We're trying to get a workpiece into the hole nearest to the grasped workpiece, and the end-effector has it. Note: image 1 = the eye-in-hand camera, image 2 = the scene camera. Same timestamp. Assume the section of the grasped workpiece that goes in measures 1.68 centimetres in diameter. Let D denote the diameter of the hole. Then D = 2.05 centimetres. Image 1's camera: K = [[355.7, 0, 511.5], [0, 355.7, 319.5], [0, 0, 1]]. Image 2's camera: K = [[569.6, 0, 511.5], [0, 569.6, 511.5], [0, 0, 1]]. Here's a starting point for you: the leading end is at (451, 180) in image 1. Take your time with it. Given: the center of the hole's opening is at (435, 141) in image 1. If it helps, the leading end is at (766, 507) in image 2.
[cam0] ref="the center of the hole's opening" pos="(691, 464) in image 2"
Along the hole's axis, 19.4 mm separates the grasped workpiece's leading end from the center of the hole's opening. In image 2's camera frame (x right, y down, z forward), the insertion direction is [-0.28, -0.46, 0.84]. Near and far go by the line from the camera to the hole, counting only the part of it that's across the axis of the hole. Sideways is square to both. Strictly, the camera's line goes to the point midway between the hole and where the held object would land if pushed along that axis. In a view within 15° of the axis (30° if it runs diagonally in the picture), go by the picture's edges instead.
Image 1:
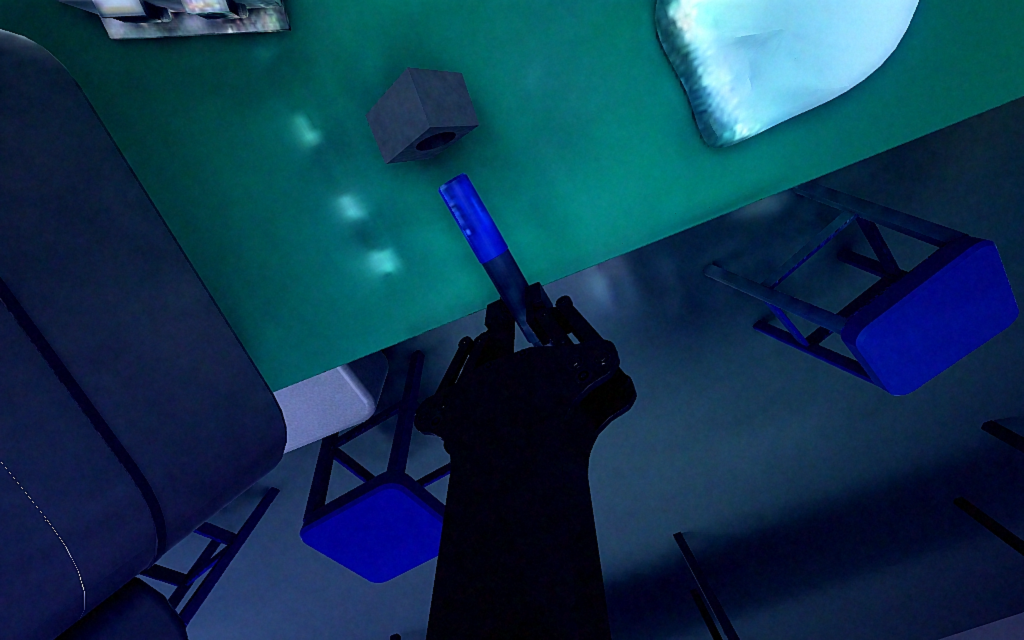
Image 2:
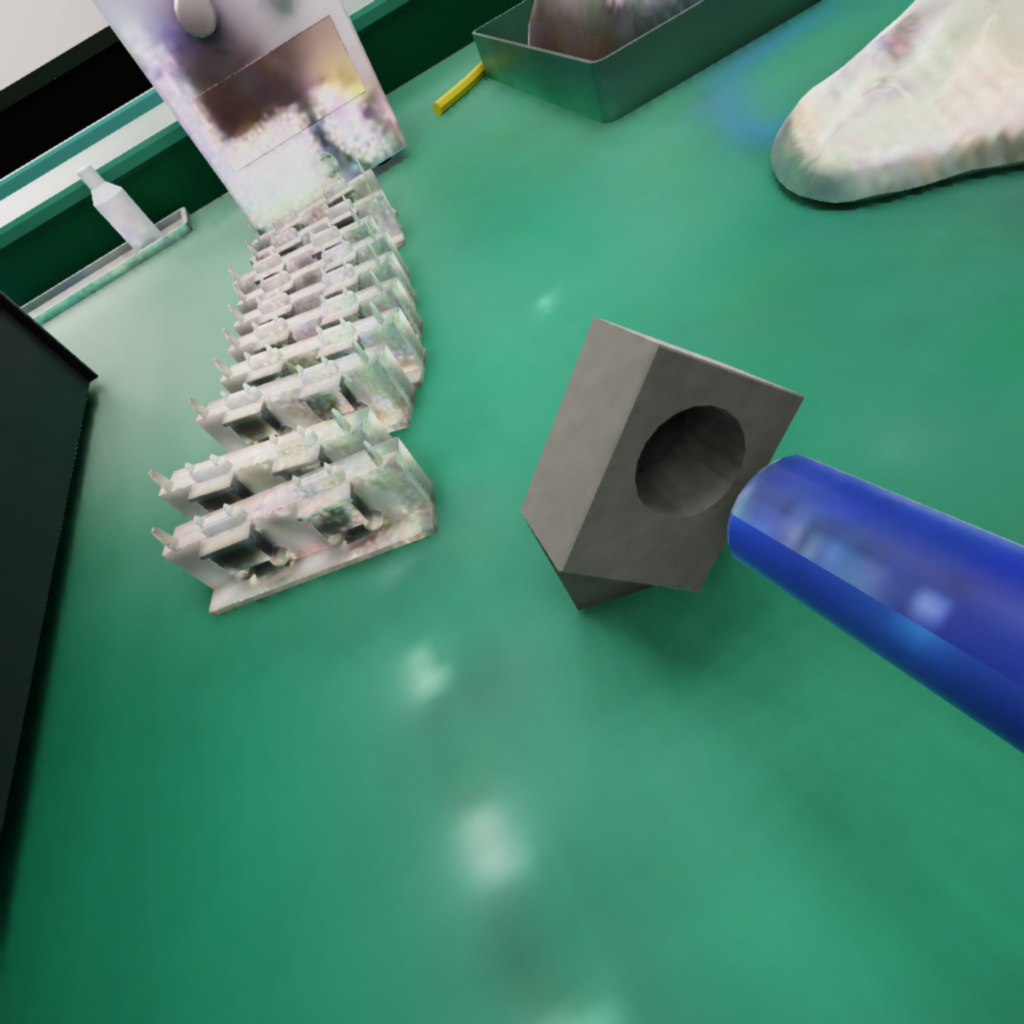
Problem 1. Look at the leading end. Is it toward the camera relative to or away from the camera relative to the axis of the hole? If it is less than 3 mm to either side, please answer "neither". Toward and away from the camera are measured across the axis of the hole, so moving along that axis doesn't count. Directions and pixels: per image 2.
neither
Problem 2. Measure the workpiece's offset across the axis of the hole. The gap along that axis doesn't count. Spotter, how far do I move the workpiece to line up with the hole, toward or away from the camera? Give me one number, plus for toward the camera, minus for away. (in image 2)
-1.6 mm
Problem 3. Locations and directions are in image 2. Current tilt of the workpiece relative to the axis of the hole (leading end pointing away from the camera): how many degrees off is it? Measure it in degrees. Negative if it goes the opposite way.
-10
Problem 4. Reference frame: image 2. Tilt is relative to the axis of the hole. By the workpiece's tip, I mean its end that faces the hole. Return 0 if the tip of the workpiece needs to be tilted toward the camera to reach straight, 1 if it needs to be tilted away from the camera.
1
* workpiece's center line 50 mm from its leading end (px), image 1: (501, 267)
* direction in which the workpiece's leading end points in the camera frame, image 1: [-0.49, -0.81, -0.33]
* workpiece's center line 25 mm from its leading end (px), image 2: (961, 612)
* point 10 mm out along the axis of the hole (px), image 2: (726, 490)
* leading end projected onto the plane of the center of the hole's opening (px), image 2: (690, 454)
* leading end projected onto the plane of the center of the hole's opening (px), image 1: (436, 140)
